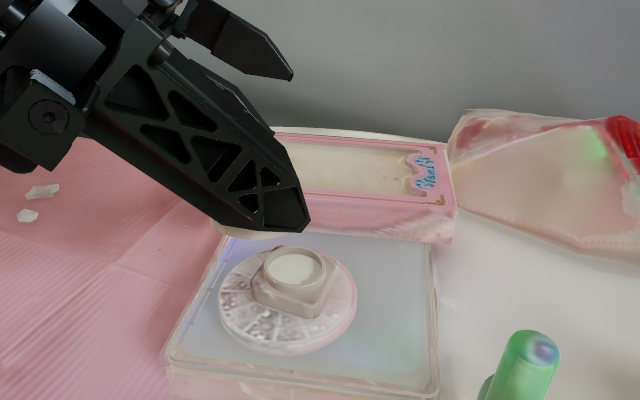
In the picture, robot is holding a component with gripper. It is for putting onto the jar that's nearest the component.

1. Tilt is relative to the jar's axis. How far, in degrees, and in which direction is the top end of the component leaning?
4° to the right
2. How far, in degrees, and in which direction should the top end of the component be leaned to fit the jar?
4° to the left
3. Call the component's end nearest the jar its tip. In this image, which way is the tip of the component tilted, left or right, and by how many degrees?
Left, 4 degrees
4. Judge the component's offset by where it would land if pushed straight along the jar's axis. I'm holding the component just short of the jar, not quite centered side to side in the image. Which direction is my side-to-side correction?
Rightward.
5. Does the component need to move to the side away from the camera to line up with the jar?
Yes
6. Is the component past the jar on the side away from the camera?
No
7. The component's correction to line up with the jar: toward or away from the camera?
Away
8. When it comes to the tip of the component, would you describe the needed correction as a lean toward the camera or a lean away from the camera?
Away
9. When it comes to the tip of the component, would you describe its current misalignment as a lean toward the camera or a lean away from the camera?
Toward
